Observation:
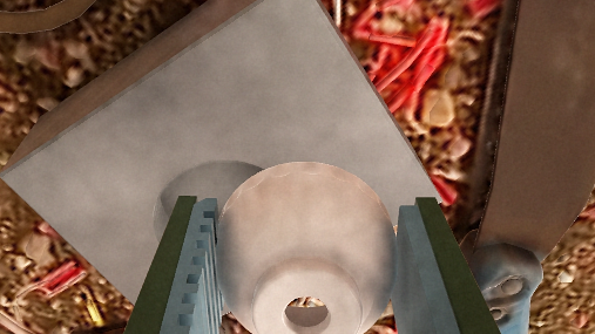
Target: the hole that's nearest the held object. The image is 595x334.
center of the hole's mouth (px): x=225, y=222
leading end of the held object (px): x=303, y=241
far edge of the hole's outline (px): x=230, y=278
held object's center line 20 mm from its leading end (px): x=306, y=305
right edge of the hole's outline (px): x=298, y=219
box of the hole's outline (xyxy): [152, 160, 298, 278]
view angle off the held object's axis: 32°
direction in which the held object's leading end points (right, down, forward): [0.08, -0.34, 0.94]
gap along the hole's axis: 27 mm
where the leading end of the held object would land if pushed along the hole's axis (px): x=292, y=168
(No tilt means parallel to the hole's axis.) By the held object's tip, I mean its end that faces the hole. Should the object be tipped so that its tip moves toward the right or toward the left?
Its tip should move toward the left.
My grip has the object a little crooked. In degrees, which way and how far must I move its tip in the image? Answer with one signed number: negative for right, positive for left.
5°
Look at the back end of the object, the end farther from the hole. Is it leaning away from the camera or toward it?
Toward it
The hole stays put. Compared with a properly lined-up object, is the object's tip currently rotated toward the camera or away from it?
The tip is rotated 7° away from the camera.
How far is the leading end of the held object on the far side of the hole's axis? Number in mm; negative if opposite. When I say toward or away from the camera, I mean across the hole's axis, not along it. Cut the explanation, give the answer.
-15
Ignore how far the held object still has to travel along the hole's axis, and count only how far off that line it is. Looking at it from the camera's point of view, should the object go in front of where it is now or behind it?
behind
